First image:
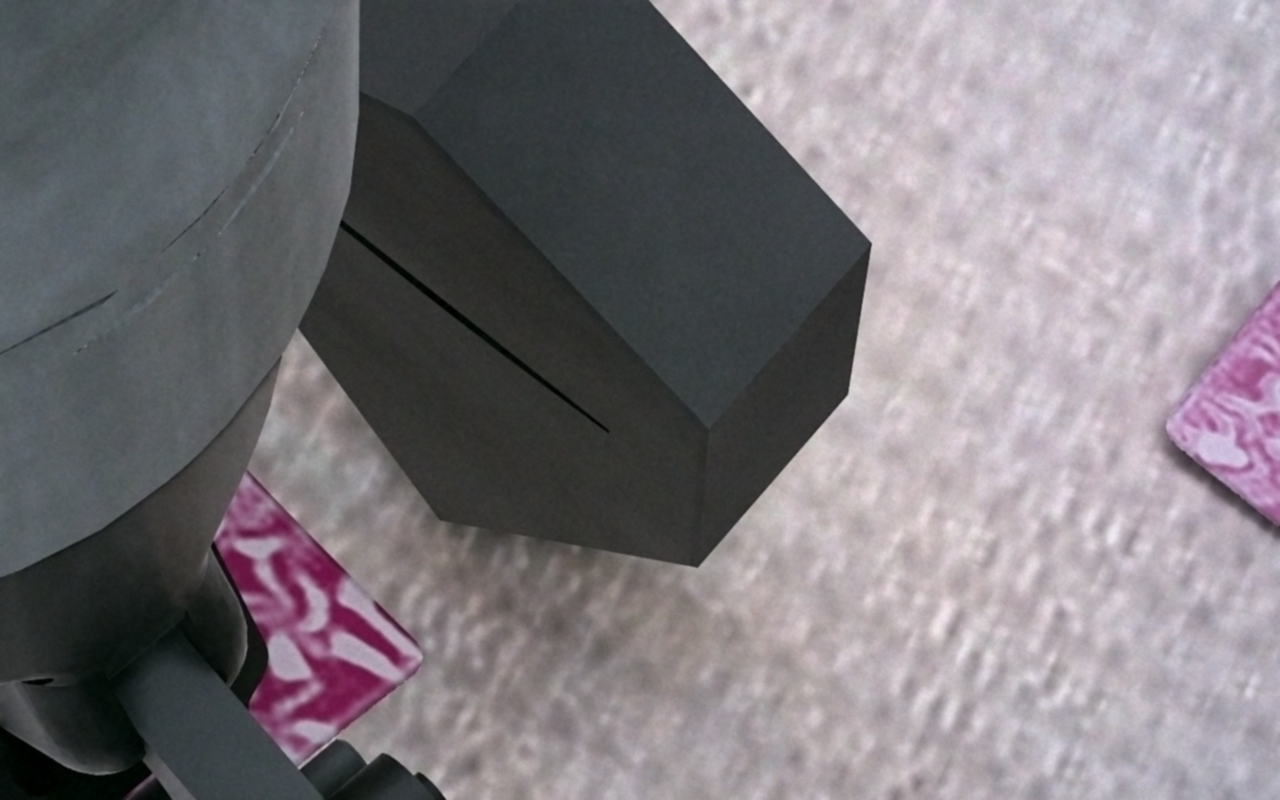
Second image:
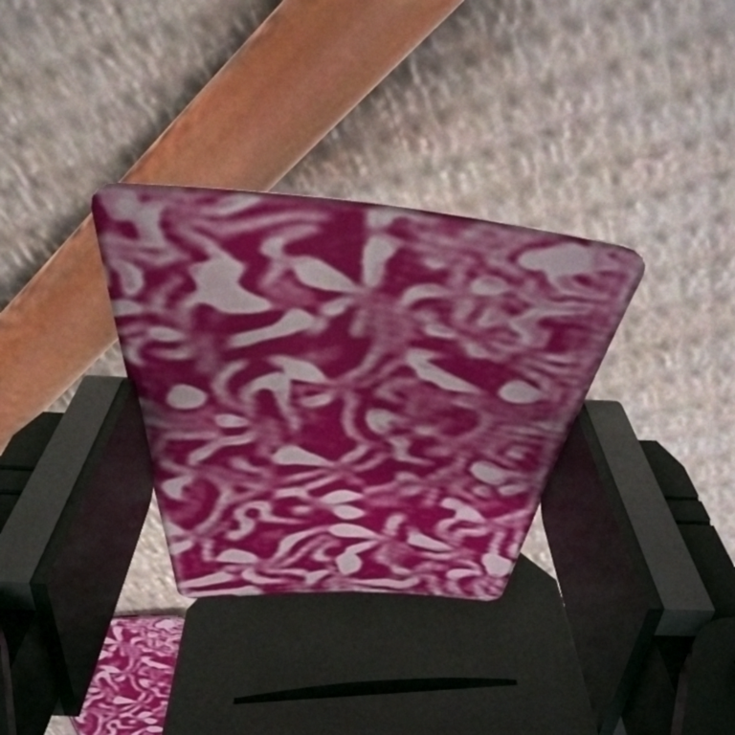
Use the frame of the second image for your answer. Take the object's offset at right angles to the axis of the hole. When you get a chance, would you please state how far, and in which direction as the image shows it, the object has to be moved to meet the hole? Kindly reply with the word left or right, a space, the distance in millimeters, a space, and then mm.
right 3.6 mm
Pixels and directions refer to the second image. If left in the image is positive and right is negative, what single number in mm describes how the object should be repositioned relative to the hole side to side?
-3.6 mm
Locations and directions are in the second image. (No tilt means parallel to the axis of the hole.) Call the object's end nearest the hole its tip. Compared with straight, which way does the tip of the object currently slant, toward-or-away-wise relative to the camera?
Away from the camera
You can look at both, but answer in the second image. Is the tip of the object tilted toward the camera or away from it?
away
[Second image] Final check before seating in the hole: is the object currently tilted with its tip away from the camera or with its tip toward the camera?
It is tilted with its tip 15° away from the camera.
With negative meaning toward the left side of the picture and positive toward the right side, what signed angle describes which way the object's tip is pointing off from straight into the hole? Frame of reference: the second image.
-6°
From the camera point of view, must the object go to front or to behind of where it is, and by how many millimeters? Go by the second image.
To behind, 2.6 mm
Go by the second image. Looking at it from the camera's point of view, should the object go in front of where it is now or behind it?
behind
